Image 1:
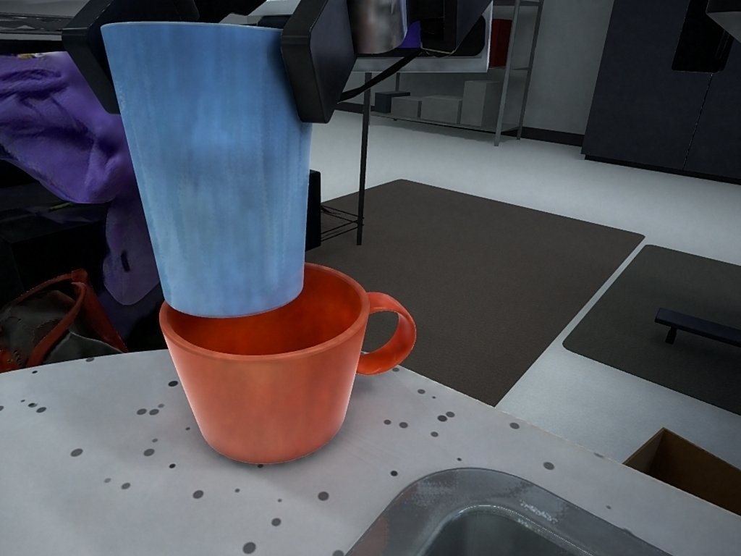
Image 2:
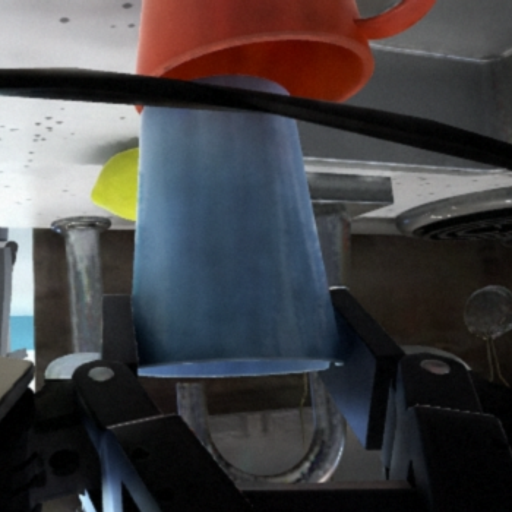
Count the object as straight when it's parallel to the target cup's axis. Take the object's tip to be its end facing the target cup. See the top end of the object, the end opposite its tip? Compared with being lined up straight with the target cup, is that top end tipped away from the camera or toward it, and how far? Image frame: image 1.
Away from the camera, 5 degrees.
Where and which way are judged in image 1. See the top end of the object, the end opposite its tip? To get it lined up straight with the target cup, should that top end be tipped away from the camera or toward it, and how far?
Toward the camera, 5 degrees.
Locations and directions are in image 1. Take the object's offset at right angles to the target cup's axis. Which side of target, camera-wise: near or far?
Far.
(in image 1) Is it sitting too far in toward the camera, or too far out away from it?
Too far out away from it
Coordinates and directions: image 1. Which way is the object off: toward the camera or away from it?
Away from the camera, 2.2 mm.
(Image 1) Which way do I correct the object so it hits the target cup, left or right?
right
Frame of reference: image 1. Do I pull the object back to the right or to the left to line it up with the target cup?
right
